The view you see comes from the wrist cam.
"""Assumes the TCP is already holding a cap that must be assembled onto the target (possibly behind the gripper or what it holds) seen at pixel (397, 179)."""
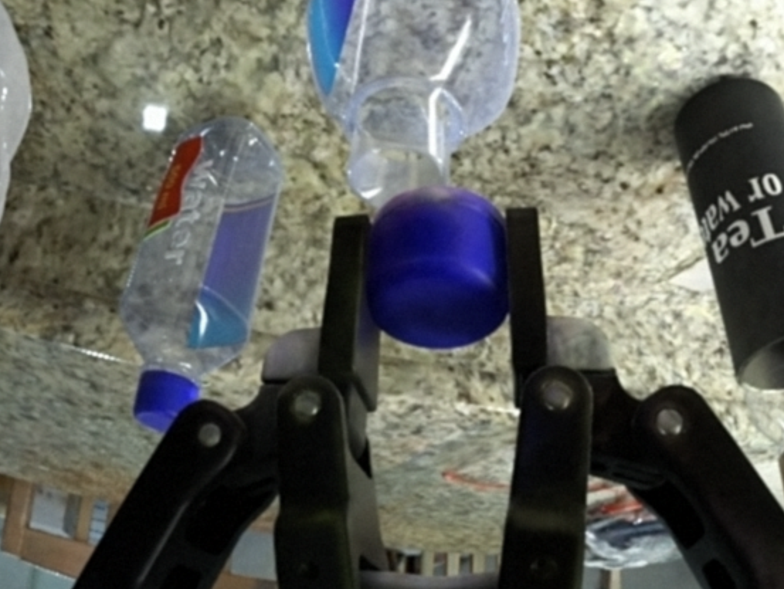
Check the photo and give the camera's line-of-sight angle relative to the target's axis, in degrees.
48

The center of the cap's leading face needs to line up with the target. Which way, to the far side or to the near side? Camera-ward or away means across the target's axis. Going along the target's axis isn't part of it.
far side

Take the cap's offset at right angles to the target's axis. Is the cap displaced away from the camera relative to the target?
No

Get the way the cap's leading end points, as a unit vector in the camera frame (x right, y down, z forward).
[-0.03, -0.70, 0.71]

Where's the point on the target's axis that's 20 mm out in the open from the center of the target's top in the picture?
(391, 245)

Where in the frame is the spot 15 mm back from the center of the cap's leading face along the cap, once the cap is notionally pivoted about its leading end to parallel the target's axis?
(438, 293)

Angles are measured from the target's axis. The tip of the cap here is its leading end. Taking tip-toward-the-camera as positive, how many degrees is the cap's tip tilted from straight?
-6 degrees

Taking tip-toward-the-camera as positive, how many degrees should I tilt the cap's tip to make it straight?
6 degrees

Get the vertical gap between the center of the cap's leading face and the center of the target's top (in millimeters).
18.7

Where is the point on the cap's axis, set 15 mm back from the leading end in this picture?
(437, 289)

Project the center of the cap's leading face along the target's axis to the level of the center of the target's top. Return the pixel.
(441, 174)

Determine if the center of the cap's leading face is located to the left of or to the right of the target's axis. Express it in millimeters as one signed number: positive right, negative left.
10.6
